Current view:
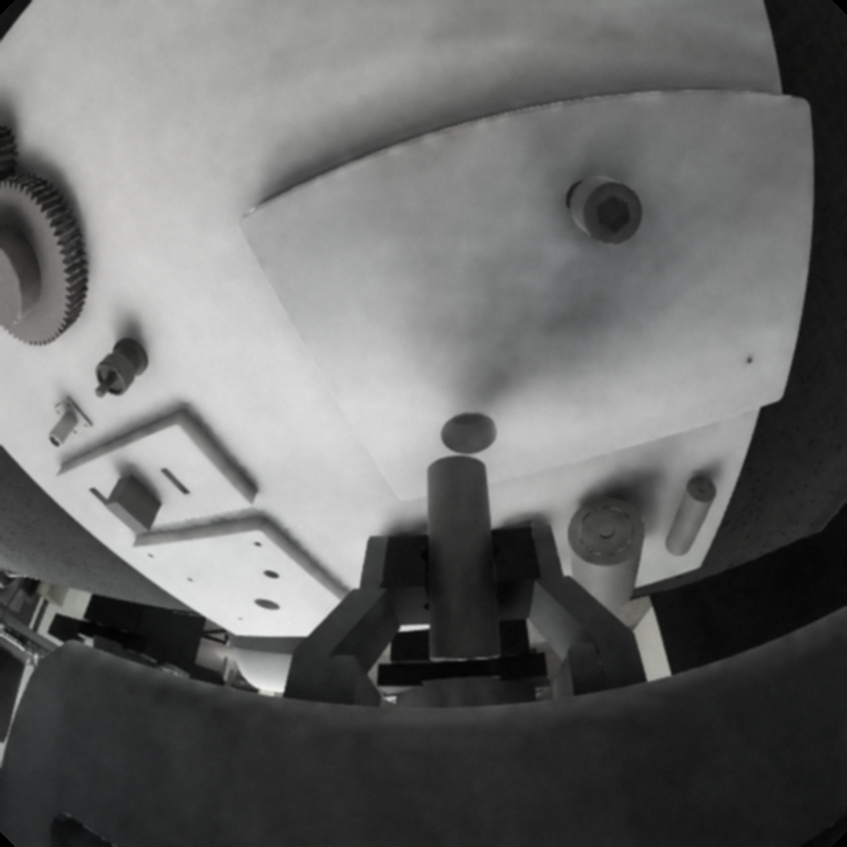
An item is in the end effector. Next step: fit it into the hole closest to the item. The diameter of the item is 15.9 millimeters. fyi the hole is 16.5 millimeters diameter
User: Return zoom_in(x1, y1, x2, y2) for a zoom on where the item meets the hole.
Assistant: zoom_in(300, 350, 670, 720)
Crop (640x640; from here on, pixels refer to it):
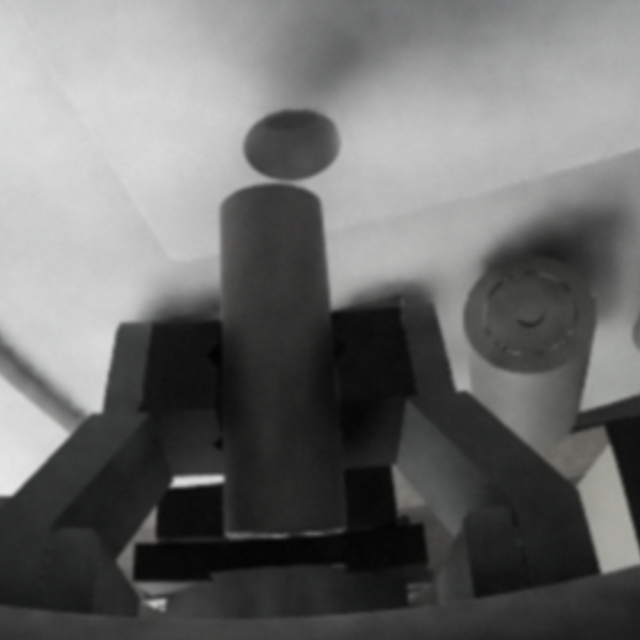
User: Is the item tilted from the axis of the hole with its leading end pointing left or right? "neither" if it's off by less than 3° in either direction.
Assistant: neither
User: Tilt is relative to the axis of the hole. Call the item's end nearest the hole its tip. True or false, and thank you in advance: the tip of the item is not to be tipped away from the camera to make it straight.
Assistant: False
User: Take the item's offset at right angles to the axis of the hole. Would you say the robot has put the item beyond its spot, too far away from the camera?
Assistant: No
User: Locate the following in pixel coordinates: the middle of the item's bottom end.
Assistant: (270, 206)
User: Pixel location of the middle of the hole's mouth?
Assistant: (292, 146)
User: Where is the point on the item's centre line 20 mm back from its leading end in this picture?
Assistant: (277, 329)
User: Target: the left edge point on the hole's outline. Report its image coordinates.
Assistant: (244, 151)
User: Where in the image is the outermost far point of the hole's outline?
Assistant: (295, 180)
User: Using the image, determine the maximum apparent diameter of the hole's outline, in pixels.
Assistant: 97
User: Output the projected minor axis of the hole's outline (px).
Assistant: 70
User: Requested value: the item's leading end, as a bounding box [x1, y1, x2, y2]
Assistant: [219, 181, 321, 229]
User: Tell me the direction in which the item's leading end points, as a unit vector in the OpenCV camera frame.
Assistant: [-0.01, -0.83, 0.56]
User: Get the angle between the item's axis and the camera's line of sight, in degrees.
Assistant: 62
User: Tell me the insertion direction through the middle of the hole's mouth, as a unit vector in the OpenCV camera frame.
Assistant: [0.00, -0.66, 0.75]
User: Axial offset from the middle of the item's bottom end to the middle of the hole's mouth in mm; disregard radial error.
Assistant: 15 mm
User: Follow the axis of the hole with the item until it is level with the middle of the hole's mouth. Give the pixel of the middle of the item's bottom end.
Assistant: (265, 139)
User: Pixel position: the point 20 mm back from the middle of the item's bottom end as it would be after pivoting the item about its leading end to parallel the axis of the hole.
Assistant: (277, 314)
